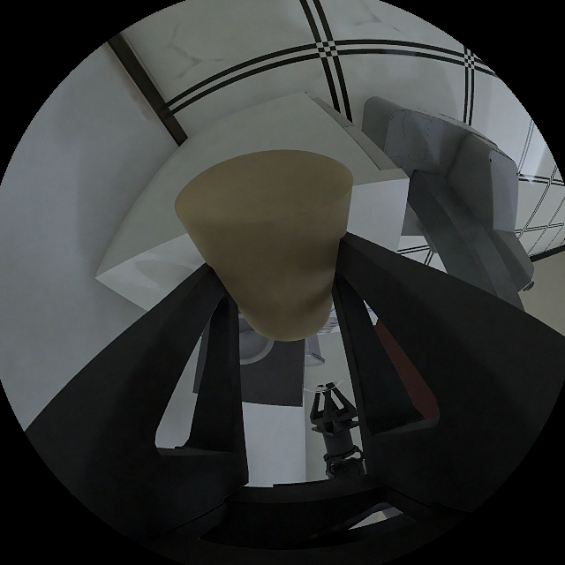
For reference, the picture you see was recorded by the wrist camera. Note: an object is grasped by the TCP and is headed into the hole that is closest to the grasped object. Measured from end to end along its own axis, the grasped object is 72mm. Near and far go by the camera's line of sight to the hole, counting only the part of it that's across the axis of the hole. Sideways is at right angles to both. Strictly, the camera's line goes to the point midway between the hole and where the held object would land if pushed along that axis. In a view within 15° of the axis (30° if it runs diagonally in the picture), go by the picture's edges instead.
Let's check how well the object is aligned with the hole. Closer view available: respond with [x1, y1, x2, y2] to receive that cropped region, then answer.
[130, 120, 400, 390]
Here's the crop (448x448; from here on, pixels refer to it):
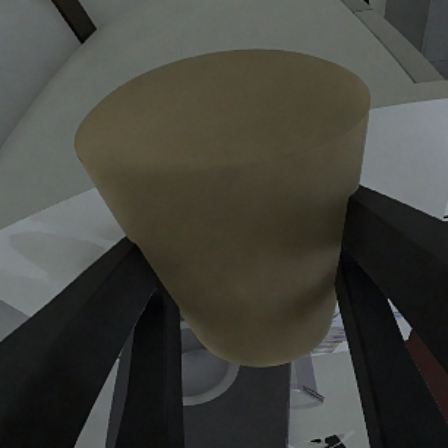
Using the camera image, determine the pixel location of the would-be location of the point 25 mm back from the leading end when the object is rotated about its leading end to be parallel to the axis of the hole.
[255, 272]
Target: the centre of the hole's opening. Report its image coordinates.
[184, 361]
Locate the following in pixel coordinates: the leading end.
[262, 314]
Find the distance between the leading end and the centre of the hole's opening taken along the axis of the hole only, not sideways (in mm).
63.2
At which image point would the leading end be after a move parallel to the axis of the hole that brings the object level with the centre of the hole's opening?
[271, 366]
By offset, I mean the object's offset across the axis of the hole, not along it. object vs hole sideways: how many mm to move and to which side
34.2 mm, left
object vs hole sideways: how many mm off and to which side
34.2 mm, right
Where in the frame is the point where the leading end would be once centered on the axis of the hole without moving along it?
[133, 308]
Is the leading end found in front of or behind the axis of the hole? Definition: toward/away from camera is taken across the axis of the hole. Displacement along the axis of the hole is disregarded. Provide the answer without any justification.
In front
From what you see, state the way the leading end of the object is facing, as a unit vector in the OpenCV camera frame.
[0.11, 0.53, 0.84]
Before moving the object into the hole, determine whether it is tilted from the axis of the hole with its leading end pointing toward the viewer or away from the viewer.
Toward
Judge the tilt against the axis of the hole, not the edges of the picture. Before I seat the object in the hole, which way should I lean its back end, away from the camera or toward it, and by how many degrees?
Toward the camera, by 2 degrees.
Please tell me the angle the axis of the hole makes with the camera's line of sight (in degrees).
22
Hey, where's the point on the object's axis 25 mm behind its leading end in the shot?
[253, 270]
